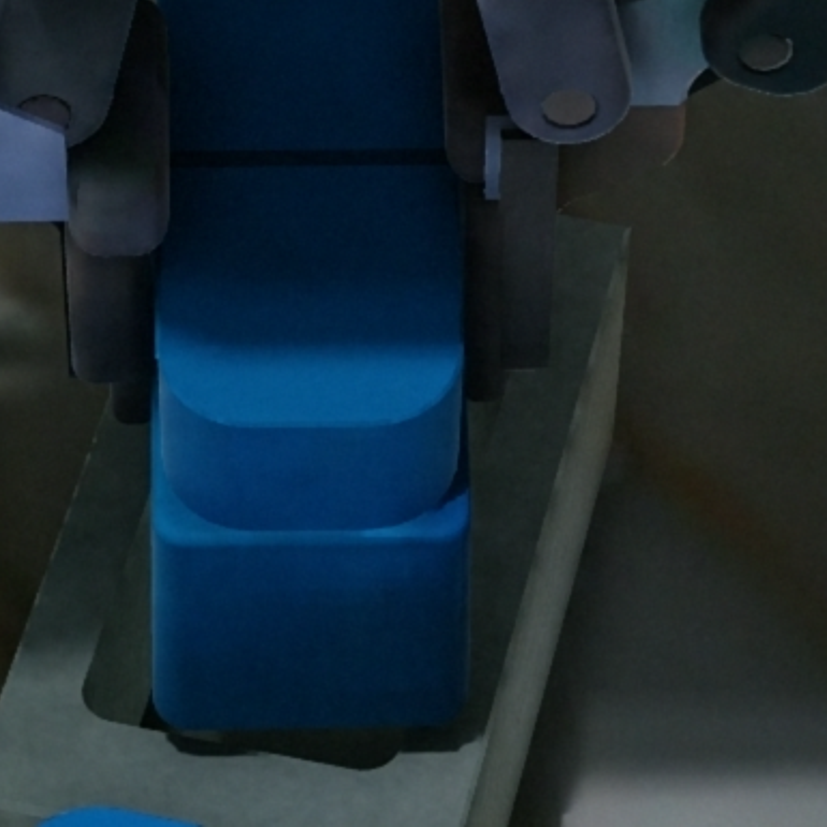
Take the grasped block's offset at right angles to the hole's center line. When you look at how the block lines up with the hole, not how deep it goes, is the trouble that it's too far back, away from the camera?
No

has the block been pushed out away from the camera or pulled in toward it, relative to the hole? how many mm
pulled in toward the camera, 2.6 mm

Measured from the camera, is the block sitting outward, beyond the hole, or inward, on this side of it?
Inward

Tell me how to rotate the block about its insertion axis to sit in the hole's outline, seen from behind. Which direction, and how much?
Clockwise, 15 degrees

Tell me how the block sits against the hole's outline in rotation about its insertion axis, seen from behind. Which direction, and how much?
Counterclockwise, 15 degrees

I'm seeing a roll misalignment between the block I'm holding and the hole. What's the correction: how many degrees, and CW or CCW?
15° CW

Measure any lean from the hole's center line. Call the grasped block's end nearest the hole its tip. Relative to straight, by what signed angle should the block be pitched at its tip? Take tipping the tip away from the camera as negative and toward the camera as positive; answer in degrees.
+9°
